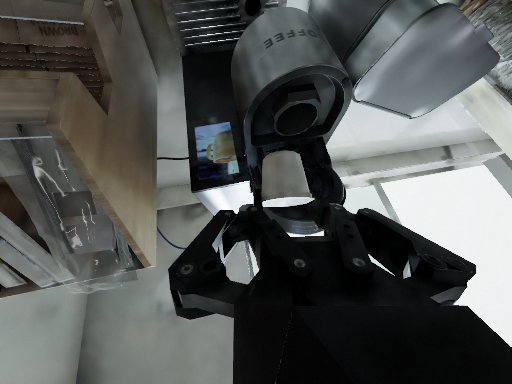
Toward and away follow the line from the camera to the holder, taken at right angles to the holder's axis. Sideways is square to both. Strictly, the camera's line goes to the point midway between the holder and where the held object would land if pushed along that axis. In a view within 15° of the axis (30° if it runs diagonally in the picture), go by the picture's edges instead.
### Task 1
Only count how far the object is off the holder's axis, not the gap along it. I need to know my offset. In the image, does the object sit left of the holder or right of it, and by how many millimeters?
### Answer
Left of it, 27.1 mm

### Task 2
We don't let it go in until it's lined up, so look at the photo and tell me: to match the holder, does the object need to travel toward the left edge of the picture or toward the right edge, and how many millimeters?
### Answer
Toward the right edge, 27.1 mm

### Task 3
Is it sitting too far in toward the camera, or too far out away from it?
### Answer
Too far in toward the camera

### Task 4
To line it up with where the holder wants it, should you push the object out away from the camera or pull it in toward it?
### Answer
Push out

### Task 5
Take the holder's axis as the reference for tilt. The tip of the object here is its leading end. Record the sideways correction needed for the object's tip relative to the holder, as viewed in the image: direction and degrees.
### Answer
Left, 11°

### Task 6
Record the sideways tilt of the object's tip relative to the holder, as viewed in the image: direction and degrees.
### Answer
Right, 11°

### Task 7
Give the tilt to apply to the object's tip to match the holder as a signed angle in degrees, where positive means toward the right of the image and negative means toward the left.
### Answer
-11°

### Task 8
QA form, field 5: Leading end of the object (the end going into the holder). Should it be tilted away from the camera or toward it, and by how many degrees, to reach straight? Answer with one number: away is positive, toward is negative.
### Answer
5°

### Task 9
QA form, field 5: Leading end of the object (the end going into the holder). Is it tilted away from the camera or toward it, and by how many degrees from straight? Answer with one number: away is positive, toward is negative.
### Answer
-5°
